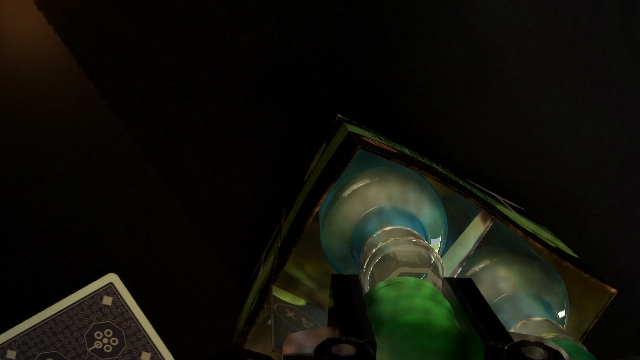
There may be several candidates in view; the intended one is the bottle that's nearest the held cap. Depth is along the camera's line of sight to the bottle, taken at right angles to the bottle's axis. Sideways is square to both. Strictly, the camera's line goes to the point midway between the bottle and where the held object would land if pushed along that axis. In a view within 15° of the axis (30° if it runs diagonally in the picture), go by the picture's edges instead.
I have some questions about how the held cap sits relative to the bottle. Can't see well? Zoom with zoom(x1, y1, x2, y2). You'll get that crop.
zoom(310, 190, 480, 360)
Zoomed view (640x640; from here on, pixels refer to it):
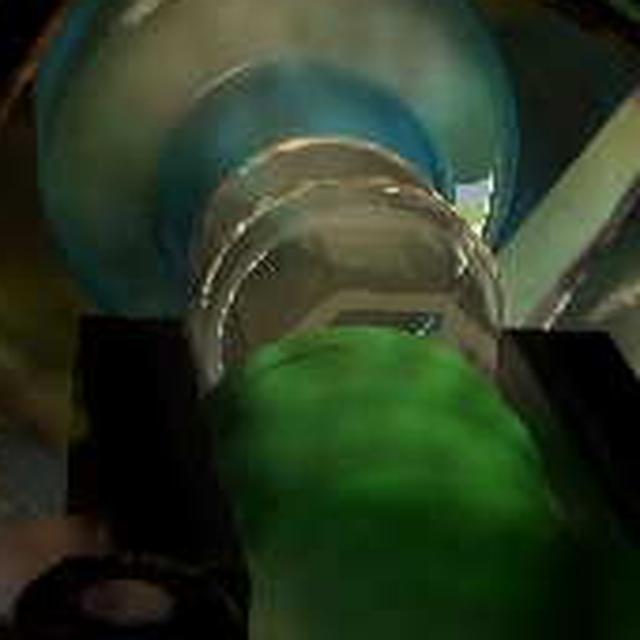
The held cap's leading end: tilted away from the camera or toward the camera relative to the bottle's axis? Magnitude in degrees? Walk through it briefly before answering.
Leading end at [345, 489]
10 mm back along its center line: [370, 566]
If it were straight, that would be at [366, 554]
The difference has a component of 12.0 px away from the camera
At about 14.17 px/mm, that's 12.0 / 14.17 = 0.8 mm
Its tail end leans asin(0.8 / 10) = 5° that way, so its leading end points toward the camera
=> toward, 5°
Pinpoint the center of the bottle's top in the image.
[382, 418]
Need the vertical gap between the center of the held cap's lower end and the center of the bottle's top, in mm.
9.7 mm
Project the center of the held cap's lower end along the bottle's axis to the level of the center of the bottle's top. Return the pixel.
[326, 432]
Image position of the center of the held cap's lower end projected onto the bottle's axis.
[404, 474]
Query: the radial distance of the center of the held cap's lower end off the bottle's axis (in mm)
4.2 mm
